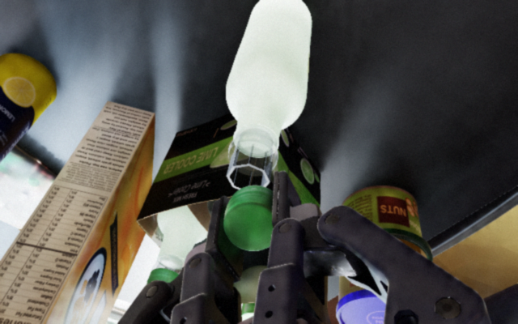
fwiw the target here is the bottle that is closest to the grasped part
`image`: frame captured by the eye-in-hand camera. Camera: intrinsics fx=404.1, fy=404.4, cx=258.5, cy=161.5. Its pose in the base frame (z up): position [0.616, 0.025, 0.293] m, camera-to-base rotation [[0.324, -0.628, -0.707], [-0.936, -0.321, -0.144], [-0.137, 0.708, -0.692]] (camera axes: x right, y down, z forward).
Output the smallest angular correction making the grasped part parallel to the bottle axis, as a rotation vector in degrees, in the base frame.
[6, -26, 0]
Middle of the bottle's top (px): (248, 179)
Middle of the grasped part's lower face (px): (255, 209)

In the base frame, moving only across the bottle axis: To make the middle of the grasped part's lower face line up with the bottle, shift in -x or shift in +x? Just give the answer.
+x
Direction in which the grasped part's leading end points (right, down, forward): [0.08, -0.32, 0.94]
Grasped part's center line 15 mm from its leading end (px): (252, 224)

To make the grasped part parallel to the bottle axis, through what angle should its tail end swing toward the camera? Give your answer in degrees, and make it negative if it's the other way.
-27

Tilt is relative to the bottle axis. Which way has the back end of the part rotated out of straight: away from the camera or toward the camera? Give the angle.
Toward the camera, 27°
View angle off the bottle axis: 49°

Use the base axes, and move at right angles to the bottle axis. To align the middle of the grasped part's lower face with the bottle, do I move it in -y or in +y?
+y
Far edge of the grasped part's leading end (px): (250, 233)

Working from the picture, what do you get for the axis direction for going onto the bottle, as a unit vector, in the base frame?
[0.00, 0.00, -1.00]
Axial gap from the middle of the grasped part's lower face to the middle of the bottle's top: 13.6 mm
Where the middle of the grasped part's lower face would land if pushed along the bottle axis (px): (259, 187)

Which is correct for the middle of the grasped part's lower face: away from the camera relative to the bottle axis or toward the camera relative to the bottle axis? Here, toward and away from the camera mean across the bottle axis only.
Away

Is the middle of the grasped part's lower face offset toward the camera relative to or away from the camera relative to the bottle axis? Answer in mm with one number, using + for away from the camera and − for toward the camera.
4.4
